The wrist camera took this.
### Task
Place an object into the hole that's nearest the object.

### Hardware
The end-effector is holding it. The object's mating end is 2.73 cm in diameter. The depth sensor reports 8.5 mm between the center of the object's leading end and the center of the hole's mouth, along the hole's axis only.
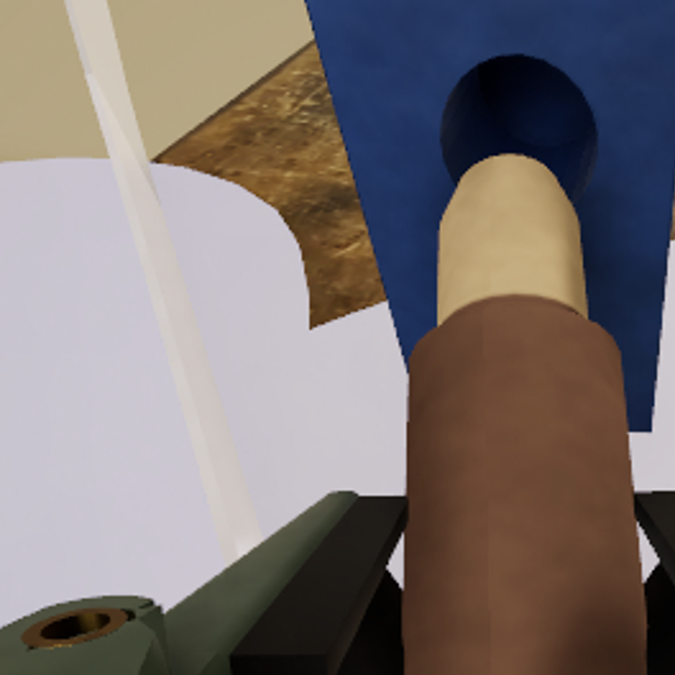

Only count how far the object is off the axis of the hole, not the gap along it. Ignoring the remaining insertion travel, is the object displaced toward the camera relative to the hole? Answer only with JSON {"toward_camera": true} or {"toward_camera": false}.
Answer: {"toward_camera": false}
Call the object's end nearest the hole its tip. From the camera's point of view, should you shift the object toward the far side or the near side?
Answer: The near side
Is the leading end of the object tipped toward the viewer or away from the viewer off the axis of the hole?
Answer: toward
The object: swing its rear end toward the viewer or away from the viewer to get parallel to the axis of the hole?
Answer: toward
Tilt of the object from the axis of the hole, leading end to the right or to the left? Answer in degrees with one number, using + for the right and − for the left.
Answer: -18
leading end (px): (507, 192)
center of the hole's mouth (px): (517, 147)
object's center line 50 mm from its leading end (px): (517, 456)
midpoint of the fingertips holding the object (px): (521, 563)
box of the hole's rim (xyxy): [439, 54, 597, 224]
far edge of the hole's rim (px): (491, 218)
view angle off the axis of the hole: 26°
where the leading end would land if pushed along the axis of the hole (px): (516, 168)
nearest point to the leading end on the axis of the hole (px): (508, 171)
